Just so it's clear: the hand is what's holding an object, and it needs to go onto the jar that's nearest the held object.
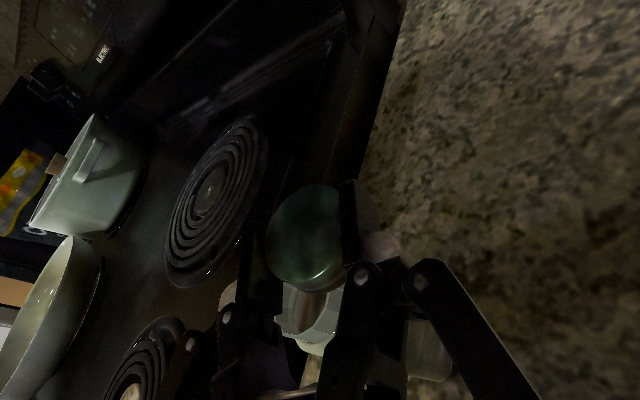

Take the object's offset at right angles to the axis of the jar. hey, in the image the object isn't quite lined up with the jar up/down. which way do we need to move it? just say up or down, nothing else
down
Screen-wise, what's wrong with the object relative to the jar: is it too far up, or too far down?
It's too far up on the screen.
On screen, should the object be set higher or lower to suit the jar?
lower
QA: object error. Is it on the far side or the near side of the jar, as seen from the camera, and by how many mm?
Near side, 9 mm
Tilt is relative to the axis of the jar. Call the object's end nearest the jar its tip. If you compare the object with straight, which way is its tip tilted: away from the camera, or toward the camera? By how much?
Away from the camera, 11.5 degrees
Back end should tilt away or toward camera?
away
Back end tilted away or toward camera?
toward
